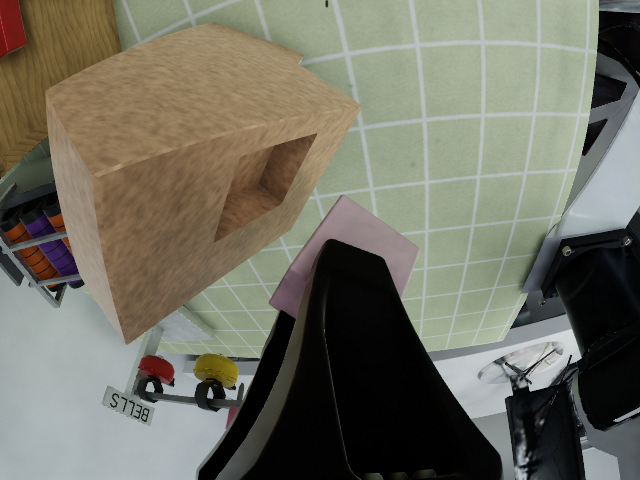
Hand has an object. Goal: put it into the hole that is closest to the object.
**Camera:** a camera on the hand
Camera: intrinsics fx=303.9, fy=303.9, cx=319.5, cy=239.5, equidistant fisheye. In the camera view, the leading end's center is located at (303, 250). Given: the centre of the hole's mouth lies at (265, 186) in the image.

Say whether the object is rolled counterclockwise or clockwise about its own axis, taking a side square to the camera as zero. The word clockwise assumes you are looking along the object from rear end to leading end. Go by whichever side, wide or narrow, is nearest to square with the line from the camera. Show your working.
Across its leading end, its midline runs from (276, 288) to (325, 218)
Square to the camera, that would run from (274, 291) to (331, 209)
So it's rolled about 32° clockwise
Answer: Clockwise
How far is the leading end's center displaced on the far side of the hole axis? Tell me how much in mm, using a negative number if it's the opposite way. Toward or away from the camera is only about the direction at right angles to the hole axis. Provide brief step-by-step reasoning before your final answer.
Leading end at (303, 250), hole at (265, 186)
Gap along the axis ≈ 24.5 mm
Pushed straight in, it lands at (254, 206)
Its miss has a component of 5.4 px away from the camera
Scale that way ≈ 1.04 px/mm
Offset = 5.4 / 1.04 = 5.2 mm
Answer: 5.2
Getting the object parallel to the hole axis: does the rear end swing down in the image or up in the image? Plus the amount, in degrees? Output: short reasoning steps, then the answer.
Leading end at (303, 250)
10 mm back along its center line: (326, 266)
If it were straight, that would be at (324, 269)
The difference has a component of 3.8 px up in the image
At about 2.88 px/mm, that's 3.8 / 2.88 = 1.3 mm
Its rear end leans asin(1.3 / 10) = 7° that way, so its leading end points down in the image
Answer: 7 degrees down
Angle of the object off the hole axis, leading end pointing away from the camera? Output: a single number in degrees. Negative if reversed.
-8
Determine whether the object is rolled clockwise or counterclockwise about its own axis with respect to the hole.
Counterclockwise
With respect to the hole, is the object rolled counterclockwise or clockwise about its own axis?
Counterclockwise
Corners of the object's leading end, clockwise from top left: (342, 192), (312, 240), (266, 304), (288, 266)
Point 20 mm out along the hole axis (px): (306, 222)
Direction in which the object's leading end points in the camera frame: [-0.82, -0.57, 0.00]
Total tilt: 11 degrees
